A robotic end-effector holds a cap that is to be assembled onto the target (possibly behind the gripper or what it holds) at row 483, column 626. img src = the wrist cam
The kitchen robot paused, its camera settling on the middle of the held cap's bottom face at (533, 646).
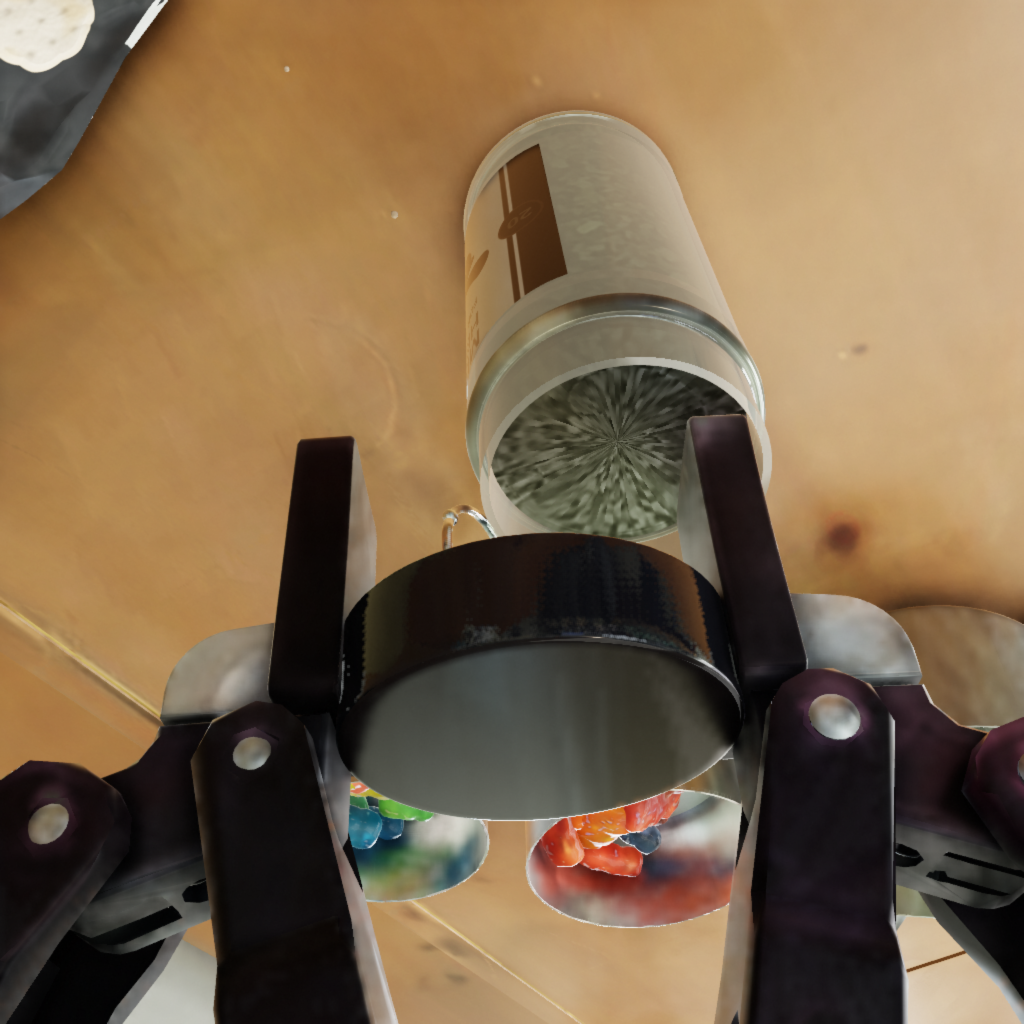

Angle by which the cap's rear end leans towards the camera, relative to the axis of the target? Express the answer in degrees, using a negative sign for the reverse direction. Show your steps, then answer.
If it were straight, the cap would be seen about 47° from end-on
It's seen about 60° from end-on
Its rear end leans 60 - 47 = 13° away from the camera, so its leading end points towards the camera
Final answer: -13
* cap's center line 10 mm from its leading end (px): (540, 724)
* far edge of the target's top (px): (636, 588)
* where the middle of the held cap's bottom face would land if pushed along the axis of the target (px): (522, 492)
